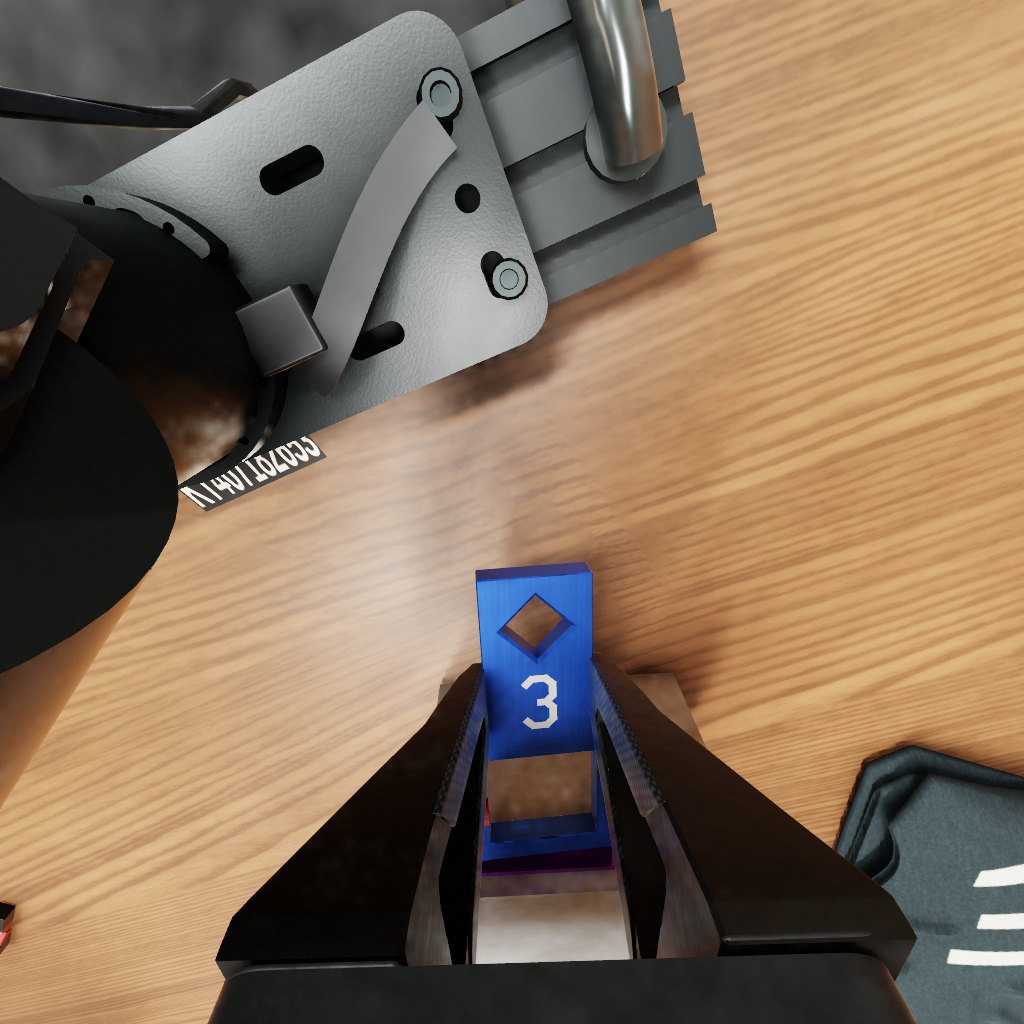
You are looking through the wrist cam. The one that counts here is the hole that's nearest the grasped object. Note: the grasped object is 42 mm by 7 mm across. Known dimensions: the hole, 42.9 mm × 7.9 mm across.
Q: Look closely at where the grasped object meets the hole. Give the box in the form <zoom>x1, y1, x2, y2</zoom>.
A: <zoom>370, 430, 820, 880</zoom>
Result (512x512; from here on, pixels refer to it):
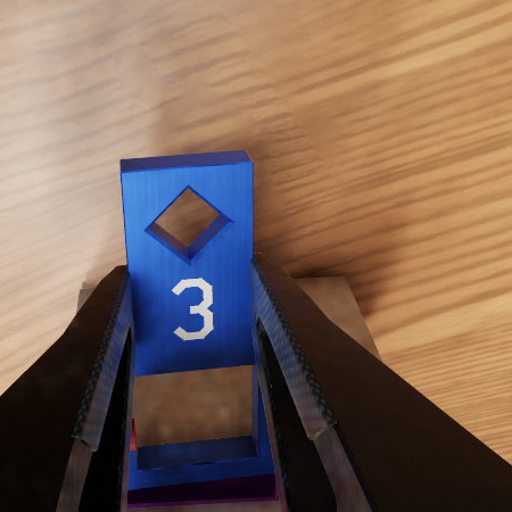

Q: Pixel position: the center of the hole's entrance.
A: (196, 484)

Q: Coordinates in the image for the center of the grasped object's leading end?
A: (197, 470)

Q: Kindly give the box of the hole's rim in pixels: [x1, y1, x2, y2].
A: [113, 464, 282, 504]

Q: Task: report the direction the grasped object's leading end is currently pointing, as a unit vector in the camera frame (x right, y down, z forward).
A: [0.05, 0.96, 0.29]

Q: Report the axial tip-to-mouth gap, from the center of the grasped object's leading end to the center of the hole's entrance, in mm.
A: 4.9 mm

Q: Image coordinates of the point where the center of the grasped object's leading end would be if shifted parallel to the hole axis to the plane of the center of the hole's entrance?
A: (197, 482)

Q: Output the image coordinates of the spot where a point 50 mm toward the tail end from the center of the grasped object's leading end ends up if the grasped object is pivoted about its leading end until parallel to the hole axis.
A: (193, 325)

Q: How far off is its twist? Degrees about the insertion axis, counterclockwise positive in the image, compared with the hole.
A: +4

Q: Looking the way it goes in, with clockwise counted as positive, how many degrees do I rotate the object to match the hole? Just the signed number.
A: +4

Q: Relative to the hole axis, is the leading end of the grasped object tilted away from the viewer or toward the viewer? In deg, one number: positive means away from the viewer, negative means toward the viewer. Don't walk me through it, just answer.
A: -8

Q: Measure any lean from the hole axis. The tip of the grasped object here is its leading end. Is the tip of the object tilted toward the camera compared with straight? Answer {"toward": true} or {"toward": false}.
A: {"toward": true}

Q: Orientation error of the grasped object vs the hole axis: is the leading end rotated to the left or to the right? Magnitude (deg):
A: Right, 1 degree

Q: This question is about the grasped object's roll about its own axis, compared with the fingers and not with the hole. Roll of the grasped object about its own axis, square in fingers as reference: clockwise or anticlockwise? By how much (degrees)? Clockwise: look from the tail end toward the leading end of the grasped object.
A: Anticlockwise, 5 degrees

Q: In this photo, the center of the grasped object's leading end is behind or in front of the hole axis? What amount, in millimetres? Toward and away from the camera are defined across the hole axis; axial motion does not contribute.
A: Behind, 0.5 mm

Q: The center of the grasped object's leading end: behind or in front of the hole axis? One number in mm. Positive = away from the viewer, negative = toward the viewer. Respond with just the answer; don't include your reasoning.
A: +0.5
